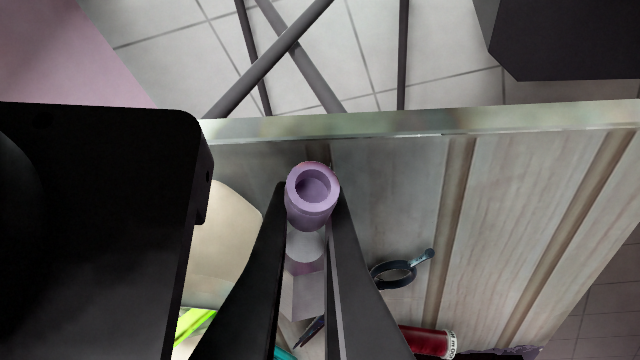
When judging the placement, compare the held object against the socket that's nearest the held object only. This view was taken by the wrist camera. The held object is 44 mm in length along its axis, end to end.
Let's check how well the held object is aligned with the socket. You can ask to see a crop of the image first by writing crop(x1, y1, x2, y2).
crop(170, 80, 430, 340)
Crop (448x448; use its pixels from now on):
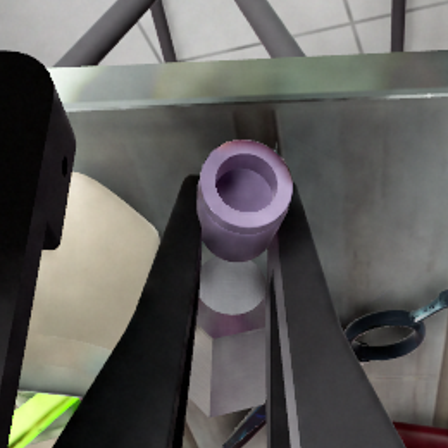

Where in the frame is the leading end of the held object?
(235, 229)

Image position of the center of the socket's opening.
(231, 282)

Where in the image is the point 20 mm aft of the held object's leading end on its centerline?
(239, 211)

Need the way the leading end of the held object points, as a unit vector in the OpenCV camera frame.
[-0.06, 0.22, 0.97]

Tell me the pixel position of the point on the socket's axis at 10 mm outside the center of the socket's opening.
(233, 257)

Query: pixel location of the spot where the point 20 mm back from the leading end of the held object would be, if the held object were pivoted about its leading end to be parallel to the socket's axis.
(240, 163)

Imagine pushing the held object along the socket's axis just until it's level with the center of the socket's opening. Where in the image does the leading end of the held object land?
(231, 276)

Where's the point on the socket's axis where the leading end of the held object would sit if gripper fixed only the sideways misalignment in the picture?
(234, 236)

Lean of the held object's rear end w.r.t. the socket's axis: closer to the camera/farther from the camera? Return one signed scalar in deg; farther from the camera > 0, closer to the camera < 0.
-26

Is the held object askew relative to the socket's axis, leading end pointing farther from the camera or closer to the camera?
farther

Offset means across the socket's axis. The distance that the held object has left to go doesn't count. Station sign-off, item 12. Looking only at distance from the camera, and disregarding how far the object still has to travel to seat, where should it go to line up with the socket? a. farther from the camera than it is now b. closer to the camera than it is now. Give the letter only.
b

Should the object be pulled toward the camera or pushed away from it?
pulled
